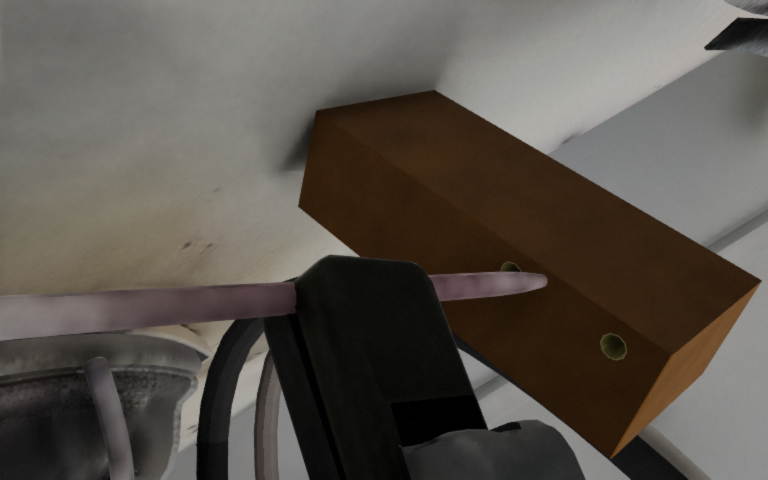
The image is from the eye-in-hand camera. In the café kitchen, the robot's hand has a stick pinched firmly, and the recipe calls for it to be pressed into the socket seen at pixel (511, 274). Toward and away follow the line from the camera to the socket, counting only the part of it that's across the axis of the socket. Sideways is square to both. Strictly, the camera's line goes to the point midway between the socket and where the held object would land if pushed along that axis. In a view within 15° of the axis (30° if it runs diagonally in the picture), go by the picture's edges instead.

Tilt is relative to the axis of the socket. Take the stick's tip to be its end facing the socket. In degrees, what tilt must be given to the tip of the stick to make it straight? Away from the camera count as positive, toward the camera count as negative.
-7.6°

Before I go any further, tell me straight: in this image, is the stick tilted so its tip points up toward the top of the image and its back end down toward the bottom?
No

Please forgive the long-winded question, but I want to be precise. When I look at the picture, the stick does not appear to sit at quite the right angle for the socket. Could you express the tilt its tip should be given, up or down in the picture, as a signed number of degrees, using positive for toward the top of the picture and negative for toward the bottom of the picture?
+12.7°

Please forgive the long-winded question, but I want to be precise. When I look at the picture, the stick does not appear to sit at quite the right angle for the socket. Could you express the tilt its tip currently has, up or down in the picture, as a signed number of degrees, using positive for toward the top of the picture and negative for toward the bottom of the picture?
-12.7°

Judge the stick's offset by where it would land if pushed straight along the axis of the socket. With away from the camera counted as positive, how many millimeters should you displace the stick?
10.4 mm

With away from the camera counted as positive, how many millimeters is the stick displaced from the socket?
-10.4 mm

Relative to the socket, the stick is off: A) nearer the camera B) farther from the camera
A
